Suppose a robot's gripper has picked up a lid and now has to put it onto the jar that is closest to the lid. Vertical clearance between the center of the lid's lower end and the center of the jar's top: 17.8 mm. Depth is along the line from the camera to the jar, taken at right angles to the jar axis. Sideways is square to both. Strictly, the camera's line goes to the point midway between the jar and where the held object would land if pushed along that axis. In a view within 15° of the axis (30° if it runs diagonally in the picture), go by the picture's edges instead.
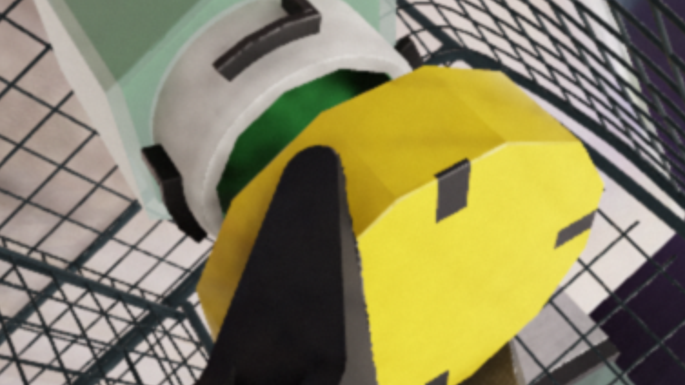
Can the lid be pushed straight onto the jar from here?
Yes. It's lined up and straight, so push it straight on.
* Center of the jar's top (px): [321, 163]
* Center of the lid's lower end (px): [377, 227]
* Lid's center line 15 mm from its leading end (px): [431, 292]
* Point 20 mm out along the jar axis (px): [383, 240]
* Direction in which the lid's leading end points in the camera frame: [-0.55, -0.64, 0.54]
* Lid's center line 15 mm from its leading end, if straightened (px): [431, 293]
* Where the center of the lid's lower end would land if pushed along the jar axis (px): [321, 159]
